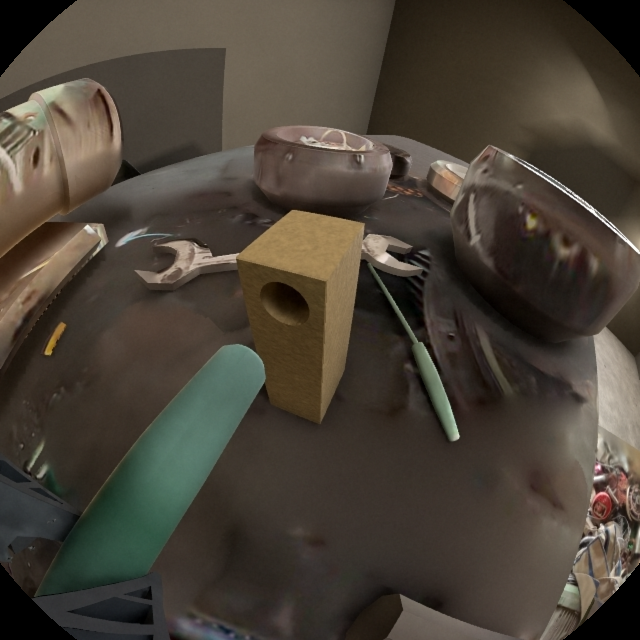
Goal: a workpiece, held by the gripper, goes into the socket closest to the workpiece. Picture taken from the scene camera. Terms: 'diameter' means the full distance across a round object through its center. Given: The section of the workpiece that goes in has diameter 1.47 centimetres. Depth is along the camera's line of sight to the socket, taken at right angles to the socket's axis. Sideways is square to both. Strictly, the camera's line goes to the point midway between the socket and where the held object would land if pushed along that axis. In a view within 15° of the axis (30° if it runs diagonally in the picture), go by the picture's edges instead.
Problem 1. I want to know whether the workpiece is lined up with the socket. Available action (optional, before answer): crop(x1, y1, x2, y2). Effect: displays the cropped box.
crop(80, 230, 460, 610)
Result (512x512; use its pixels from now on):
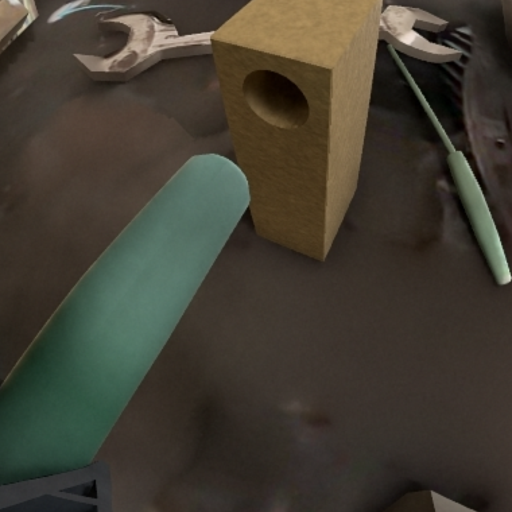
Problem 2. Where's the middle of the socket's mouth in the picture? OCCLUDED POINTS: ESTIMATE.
(274, 100)
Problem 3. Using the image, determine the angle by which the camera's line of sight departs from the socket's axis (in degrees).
51 degrees
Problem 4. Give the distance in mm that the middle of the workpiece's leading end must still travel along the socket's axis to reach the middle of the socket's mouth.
20.6 mm
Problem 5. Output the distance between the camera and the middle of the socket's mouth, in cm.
8.3 cm
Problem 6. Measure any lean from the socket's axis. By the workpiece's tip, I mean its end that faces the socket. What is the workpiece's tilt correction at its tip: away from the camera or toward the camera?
The tip needs 7° toward the camera.
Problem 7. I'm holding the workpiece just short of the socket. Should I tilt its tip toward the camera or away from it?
Toward the camera.
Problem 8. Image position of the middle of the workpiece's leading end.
(227, 171)
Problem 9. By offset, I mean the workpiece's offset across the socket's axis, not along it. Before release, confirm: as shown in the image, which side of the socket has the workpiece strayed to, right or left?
Right
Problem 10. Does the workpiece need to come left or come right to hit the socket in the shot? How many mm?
Left, 0.6 mm
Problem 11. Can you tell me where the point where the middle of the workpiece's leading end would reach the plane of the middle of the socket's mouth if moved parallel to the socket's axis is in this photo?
(276, 103)
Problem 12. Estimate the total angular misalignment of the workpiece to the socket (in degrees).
7 degrees
